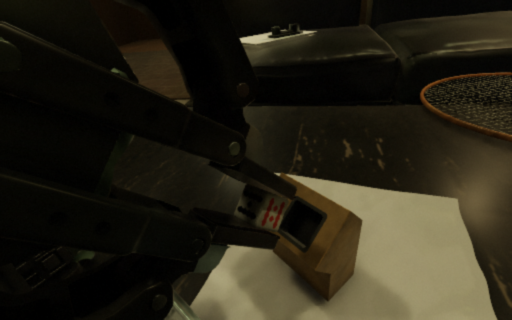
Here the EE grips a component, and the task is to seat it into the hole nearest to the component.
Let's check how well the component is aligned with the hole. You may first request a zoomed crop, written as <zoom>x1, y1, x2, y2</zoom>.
<zoom>200, 140, 340, 280</zoom>
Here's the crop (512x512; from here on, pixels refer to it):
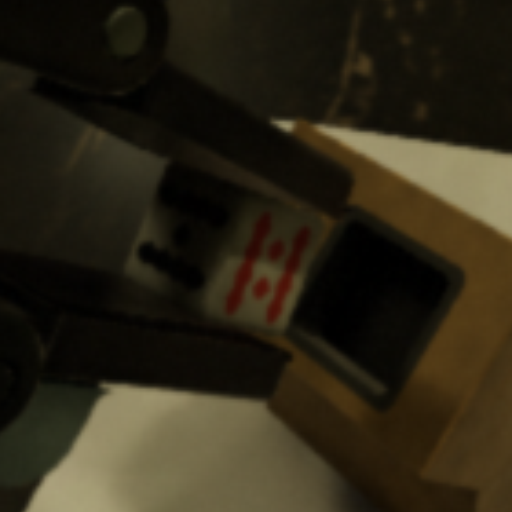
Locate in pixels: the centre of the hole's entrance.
(366,302)
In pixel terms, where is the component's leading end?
(264,260)
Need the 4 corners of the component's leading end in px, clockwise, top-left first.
(246,186), (331,221), (285,342), (202,296)
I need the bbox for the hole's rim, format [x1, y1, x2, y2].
[287, 216, 453, 398]
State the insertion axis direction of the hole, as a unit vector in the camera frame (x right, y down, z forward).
[0.58, 0.39, 0.72]
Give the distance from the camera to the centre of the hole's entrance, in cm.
14.8 cm
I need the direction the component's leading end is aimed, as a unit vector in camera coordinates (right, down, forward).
[0.67, 0.34, 0.66]
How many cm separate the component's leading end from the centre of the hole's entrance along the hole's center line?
2.59 cm
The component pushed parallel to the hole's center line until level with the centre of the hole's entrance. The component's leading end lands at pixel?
(356,302)
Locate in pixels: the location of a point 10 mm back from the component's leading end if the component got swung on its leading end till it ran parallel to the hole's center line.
(221,240)
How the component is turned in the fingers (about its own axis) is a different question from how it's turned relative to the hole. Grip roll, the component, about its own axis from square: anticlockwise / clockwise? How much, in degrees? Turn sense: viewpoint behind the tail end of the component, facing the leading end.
1° clockwise
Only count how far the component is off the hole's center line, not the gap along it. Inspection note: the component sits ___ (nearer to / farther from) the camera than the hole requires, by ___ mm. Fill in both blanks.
Farther from, 1.5 mm
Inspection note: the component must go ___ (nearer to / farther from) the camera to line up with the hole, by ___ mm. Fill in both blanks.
Nearer to, 1.5 mm
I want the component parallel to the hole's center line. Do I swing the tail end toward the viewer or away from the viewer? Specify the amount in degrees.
5° toward
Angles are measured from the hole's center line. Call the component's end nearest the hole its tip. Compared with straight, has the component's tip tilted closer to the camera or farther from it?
Closer to the camera.
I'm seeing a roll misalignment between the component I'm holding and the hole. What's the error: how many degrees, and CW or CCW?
9° CCW
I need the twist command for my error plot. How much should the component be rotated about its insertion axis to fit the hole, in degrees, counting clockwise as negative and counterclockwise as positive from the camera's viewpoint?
-9°
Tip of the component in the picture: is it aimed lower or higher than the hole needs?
higher
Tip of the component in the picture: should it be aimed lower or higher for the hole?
lower
